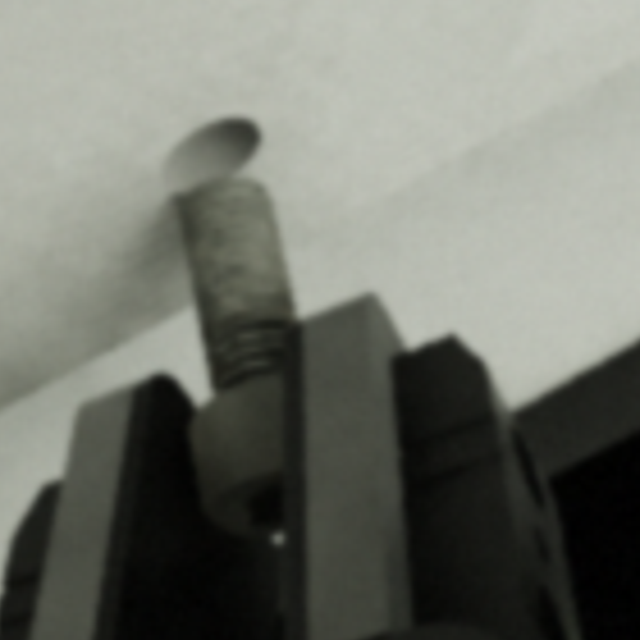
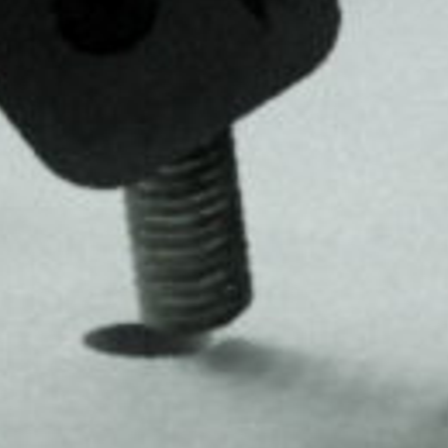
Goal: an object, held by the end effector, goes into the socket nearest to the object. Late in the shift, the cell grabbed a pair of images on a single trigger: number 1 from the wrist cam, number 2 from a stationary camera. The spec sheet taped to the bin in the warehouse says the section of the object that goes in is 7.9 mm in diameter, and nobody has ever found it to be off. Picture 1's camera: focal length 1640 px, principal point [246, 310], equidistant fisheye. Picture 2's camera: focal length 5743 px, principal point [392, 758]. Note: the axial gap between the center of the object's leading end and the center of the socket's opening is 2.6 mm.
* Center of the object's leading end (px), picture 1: [225, 203]
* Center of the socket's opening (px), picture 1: [211, 157]
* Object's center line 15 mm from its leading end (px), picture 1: [255, 358]
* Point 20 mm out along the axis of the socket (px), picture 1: [323, 347]
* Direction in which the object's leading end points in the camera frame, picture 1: [-0.17, -0.85, 0.50]
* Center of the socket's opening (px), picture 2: [150, 338]
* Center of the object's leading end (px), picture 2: [196, 306]
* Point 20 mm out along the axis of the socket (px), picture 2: [148, 49]
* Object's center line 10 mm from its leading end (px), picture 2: [179, 177]
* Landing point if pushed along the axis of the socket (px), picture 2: [196, 343]
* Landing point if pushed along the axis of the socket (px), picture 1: [211, 180]

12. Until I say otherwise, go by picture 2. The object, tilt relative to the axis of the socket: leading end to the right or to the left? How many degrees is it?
6° right

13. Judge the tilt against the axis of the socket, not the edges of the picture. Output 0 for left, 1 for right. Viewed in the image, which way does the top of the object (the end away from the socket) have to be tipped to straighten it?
1

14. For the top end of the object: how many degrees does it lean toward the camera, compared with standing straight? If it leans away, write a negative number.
+15°

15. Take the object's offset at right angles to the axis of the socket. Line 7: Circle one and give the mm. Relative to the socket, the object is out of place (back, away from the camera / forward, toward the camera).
Forward, toward the camera, 1.3 mm

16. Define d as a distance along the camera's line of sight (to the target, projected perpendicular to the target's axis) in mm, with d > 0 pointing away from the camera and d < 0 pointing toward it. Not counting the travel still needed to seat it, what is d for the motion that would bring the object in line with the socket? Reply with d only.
1.3

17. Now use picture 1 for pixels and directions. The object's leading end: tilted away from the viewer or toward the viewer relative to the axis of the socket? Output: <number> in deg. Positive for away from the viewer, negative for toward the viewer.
5

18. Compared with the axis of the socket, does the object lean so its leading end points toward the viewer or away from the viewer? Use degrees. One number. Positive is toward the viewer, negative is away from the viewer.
-5
